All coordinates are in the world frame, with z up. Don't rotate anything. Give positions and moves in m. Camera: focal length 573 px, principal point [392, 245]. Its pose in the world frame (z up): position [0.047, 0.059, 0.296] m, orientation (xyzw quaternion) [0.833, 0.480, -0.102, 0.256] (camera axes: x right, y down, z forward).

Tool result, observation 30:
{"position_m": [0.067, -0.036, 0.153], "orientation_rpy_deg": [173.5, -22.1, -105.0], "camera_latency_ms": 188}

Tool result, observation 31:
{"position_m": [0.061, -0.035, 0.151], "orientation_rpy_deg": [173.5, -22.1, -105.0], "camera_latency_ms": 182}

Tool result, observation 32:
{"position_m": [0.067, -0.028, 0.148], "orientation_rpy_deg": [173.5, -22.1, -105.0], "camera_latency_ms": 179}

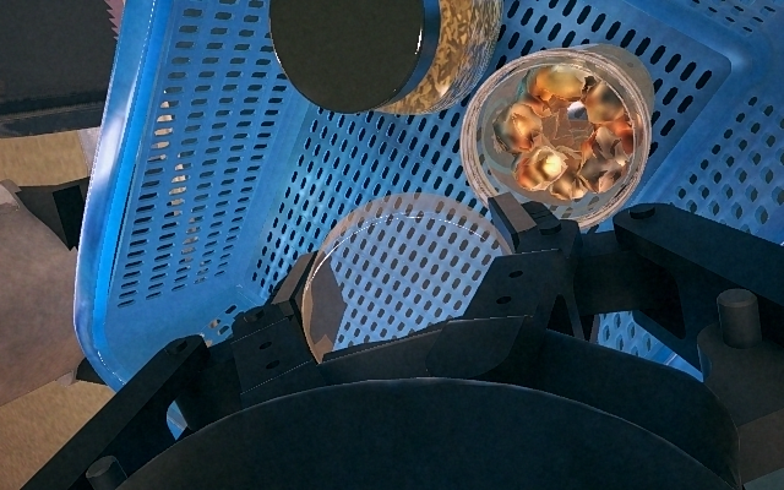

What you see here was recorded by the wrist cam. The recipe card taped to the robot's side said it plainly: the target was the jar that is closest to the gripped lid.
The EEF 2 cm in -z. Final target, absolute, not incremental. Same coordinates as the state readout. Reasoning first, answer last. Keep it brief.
Now at [0.067, -0.028, 0.148]
Move by [0.000, 0.000, -0.020]
x: 0.067 + 0.000 = 0.067
y: -0.028 + 0.000 = -0.028
z: 0.148 - 0.020 = 0.128
=> [0.067, -0.028, 0.128]
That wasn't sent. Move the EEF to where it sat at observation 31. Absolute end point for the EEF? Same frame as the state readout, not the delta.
[0.061, -0.035, 0.151]
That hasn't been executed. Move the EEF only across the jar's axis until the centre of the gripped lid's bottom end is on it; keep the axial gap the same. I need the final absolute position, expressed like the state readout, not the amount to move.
[0.054, 0.009, 0.148]
